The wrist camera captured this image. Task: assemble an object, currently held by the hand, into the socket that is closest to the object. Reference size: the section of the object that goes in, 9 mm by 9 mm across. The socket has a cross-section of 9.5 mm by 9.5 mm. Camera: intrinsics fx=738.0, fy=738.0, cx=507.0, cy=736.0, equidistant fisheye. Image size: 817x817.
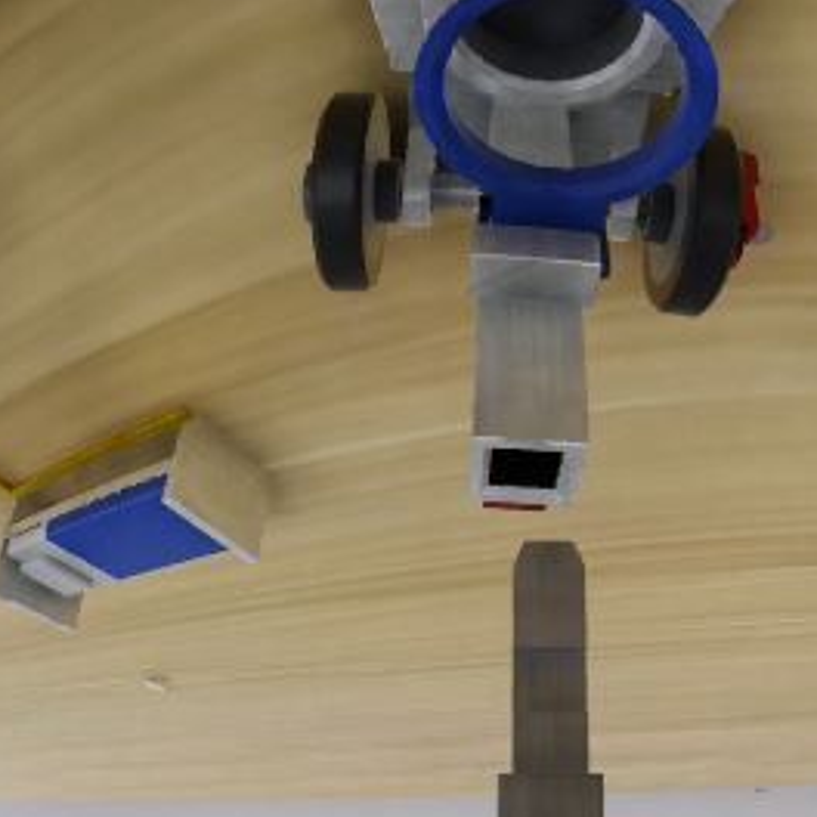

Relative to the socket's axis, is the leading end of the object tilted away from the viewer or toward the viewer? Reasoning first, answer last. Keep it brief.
If it were straight, the object would be seen about 61° from end-on
It's seen about 64° from end-on
Its rear end leans 64 - 61 = 3° away from the viewer, so its leading end points toward the viewer
Final answer: toward
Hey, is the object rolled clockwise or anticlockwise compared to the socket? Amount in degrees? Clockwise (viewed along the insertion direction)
anticlockwise, 7°
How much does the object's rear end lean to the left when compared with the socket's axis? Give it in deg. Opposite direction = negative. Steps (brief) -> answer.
Leading end at (547, 549)
30 mm back along its center line: (549, 777)
If it were straight, that would be at (548, 775)
The difference has a component of 1.7 px to the right
At about 8.38 px/mm, that's 1.7 / 8.38 = 0.2 mm
Its rear end leans asin(0.2 / 30) = 0° that way
Final answer: 0
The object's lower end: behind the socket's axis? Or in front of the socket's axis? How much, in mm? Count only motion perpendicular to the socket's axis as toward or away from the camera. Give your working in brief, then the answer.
Leading end at (547, 549), socket at (525, 474)
Gap along the axis ≈ 9.8 mm
Pushed straight in, it lands at (547, 487)
Its miss has a component of 13.0 px away from the viewer
Scale that way ≈ 4.08 px/mm
Offset = 13.0 / 4.08 = 3.2 mm
Final answer: behind, 3.2 mm
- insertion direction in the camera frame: [0.02, -0.97, 0.25]
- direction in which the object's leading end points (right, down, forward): [0.01, -0.98, 0.20]
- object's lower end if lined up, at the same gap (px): (524, 537)
